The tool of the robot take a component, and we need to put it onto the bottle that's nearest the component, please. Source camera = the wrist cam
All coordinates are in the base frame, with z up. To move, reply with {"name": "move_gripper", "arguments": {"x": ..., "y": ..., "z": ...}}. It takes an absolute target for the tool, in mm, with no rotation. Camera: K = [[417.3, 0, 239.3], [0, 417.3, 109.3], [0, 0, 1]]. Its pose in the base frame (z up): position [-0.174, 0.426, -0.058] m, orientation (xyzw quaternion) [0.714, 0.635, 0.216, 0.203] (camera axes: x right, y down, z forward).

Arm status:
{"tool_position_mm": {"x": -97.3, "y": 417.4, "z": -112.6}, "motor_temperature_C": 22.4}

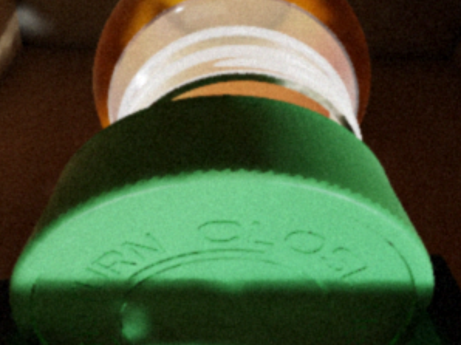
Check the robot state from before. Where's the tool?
{"x": -97.3, "y": 417.4, "z": -112.6}
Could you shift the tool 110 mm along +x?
{"name": "move_gripper", "arguments": {"x": 12.7, "y": 417.4, "z": -112.6}}
